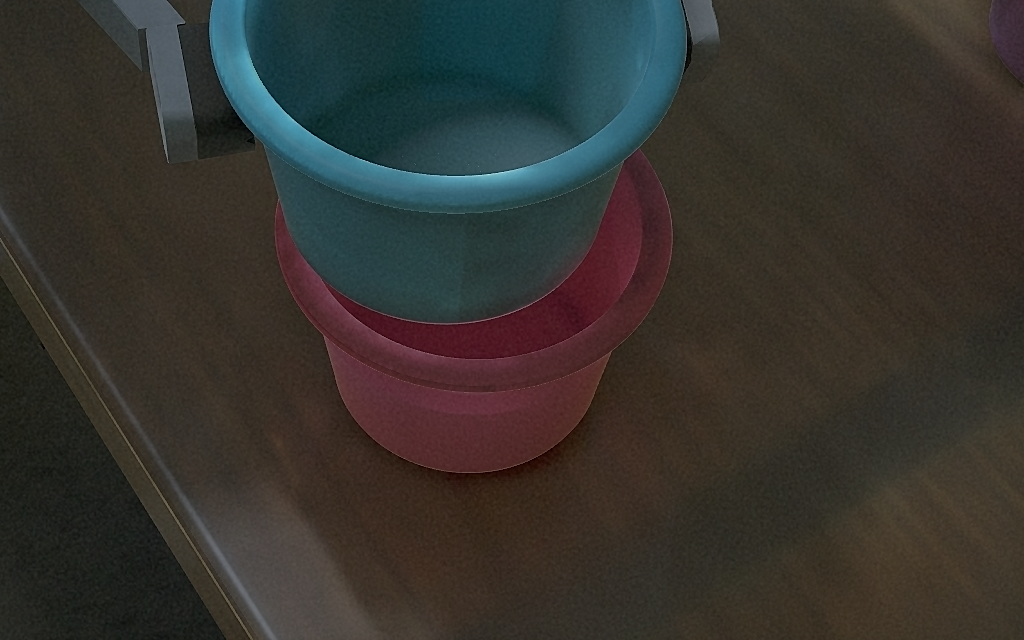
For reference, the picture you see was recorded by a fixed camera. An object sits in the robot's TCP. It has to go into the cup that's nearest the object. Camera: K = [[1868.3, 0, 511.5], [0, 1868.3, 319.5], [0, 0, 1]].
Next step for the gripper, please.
Shift the object 6 mm to the right and 3 mm toward the viewer. Then guide it straight in.

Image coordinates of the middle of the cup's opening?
(474, 217)

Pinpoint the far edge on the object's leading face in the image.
(448, 76)

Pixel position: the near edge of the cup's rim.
(469, 358)

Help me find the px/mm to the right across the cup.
5.6

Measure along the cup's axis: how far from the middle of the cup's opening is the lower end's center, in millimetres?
2 mm

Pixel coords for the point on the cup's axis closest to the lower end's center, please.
(475, 209)

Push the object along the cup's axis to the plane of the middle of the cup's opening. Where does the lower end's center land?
(442, 204)
